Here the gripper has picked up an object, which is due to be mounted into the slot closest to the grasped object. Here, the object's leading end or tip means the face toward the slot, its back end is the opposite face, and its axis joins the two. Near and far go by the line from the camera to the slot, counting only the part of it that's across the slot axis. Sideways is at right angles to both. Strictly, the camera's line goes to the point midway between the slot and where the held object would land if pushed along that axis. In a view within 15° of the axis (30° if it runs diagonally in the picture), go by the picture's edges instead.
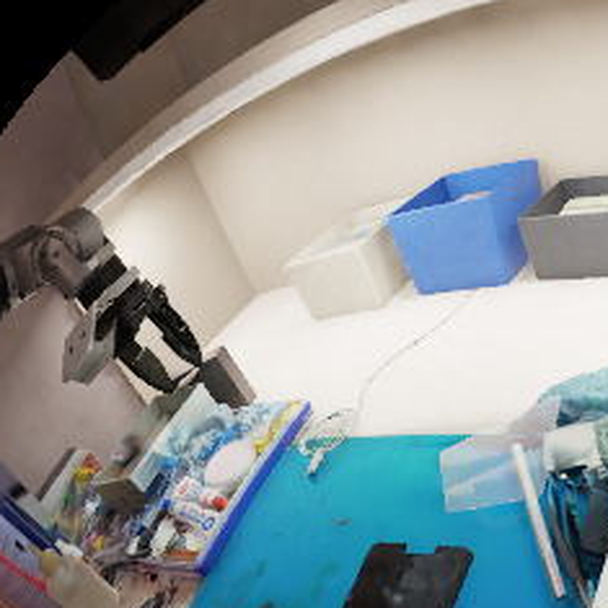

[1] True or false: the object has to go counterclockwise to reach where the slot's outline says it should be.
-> False.
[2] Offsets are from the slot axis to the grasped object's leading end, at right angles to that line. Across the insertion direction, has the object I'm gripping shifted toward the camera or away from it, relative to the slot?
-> It has shifted toward the camera.
